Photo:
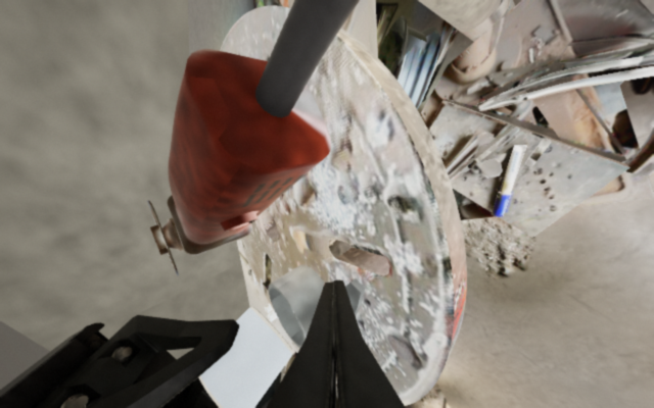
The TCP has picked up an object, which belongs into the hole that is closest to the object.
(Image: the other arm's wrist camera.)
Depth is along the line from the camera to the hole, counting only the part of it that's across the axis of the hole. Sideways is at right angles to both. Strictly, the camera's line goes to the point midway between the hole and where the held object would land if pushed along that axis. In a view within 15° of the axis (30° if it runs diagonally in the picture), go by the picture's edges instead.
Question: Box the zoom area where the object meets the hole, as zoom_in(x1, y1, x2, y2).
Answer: zoom_in(170, 230, 330, 390)
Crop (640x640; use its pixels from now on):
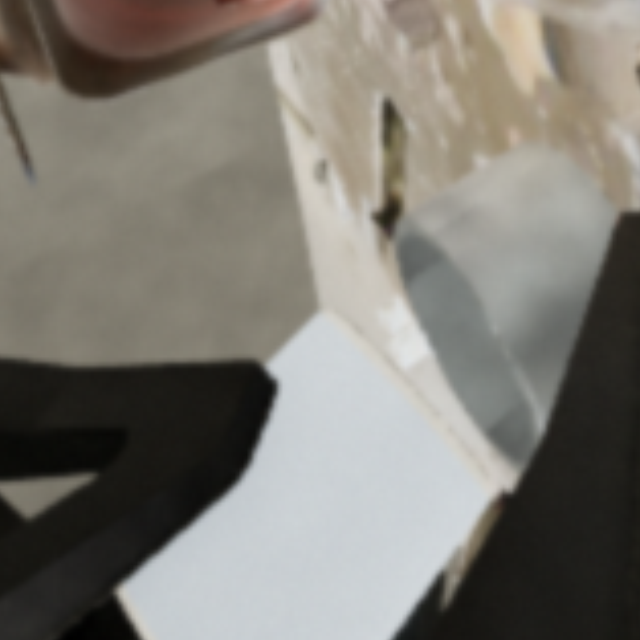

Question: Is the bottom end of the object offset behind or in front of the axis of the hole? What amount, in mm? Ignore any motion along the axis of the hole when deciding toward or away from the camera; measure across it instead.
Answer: Hard to tell from this view: somewhere between 0.0 mm and 10.0 mm behind. I'd look again from closer, or from another side.

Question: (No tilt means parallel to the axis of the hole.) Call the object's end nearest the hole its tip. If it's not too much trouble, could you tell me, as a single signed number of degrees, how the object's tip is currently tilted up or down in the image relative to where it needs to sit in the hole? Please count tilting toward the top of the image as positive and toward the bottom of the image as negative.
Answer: +14°

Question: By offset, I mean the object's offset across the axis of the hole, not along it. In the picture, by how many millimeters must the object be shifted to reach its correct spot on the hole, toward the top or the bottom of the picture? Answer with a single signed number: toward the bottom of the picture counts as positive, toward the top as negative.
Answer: -1.0 mm

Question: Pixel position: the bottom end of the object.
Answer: [409, 394]

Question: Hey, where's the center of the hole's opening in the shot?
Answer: [461, 344]

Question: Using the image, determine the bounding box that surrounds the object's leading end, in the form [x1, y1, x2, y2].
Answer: [327, 303, 497, 489]

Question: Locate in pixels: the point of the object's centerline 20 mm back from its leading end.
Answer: [286, 539]

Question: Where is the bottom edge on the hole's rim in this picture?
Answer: [527, 464]

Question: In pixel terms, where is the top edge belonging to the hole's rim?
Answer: [402, 235]

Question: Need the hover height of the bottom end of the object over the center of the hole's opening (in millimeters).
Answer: 8.1

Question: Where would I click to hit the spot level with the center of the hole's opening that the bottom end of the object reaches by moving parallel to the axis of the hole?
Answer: [458, 356]

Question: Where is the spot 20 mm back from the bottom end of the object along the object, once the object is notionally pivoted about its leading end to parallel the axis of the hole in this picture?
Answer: [265, 505]

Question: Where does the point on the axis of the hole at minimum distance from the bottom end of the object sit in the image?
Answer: [410, 383]
